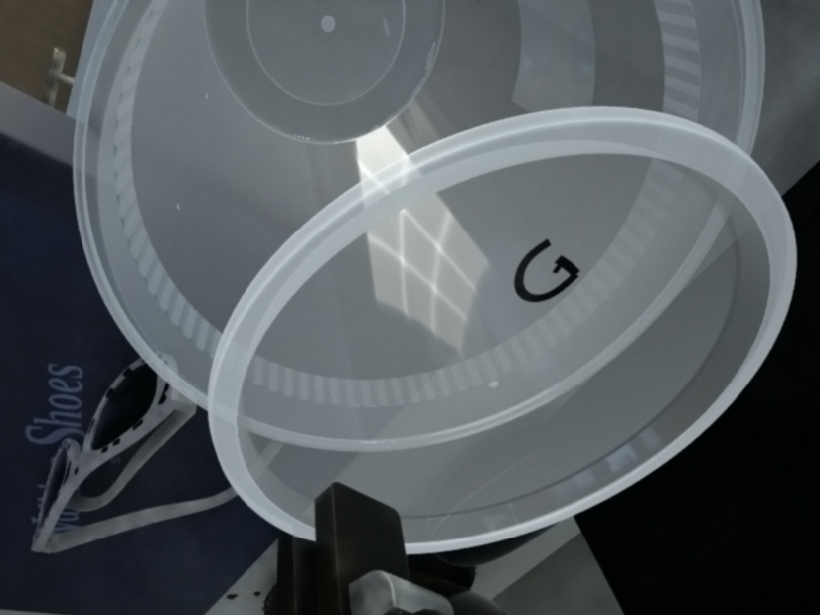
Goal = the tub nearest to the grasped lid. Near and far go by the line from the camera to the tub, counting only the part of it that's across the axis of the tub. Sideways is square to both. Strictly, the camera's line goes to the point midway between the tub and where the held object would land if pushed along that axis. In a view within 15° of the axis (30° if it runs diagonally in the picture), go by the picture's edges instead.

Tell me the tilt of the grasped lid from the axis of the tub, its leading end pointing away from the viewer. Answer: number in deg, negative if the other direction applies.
-2
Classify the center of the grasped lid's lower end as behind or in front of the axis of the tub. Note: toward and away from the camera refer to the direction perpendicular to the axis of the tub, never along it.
behind
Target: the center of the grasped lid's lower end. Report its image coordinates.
(493, 382)
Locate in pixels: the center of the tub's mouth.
(433, 244)
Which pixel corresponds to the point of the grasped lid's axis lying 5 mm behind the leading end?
(501, 400)
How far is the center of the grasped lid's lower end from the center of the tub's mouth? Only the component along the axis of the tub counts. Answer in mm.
7.3 mm
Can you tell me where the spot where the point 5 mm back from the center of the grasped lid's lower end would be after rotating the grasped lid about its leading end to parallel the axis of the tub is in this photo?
(501, 399)
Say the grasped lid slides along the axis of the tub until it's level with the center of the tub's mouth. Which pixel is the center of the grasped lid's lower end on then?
(482, 359)
